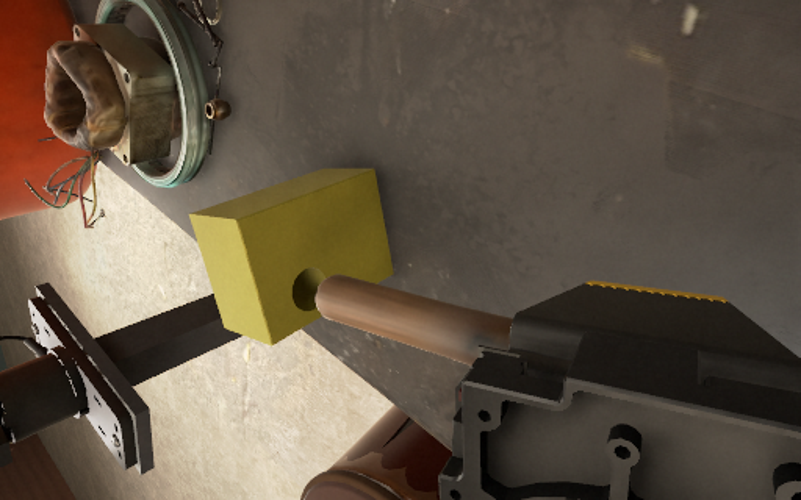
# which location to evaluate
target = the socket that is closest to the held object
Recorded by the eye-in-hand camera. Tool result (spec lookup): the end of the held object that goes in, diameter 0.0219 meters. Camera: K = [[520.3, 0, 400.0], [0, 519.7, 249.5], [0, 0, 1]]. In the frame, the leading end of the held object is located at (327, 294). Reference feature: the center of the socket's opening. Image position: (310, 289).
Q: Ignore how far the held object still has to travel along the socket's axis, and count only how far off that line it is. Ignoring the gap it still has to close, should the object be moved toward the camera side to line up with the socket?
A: No
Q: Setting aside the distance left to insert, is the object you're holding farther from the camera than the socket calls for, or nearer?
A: Nearer
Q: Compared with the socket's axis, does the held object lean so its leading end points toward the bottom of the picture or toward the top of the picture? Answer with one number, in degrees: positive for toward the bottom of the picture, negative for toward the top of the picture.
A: -2
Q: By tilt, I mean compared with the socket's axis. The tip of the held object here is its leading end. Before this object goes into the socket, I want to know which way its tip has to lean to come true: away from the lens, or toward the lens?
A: Away from the lens
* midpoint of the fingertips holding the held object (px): (651, 366)
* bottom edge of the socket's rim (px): (304, 311)
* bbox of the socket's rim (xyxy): [292, 267, 327, 311]
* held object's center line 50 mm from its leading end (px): (410, 319)
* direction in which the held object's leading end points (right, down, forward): [-0.79, -0.16, 0.60]
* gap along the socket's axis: 20.0 mm
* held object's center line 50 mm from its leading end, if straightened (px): (406, 313)
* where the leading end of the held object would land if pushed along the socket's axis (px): (301, 288)
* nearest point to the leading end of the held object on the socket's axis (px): (336, 295)
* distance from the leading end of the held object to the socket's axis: 5.5 mm
